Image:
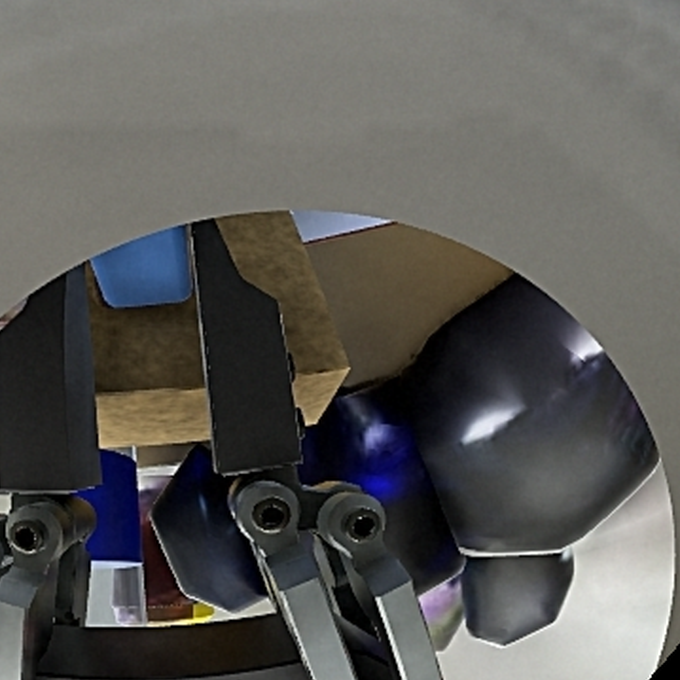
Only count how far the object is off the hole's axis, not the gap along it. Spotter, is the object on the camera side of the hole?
Yes
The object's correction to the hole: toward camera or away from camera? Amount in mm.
Away from camera, 4.0 mm.
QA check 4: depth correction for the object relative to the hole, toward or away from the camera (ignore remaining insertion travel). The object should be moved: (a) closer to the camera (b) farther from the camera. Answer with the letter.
b
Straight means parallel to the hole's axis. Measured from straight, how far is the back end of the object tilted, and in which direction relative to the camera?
3°, toward the camera
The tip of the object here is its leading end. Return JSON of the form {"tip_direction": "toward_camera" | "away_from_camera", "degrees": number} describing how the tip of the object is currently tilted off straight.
{"tip_direction": "away_from_camera", "degrees": 3}
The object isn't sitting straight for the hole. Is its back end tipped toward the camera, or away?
Toward
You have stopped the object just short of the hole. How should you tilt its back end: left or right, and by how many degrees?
Right, 4°
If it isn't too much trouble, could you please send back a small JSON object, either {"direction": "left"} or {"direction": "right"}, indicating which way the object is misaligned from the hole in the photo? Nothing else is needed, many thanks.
{"direction": "right"}
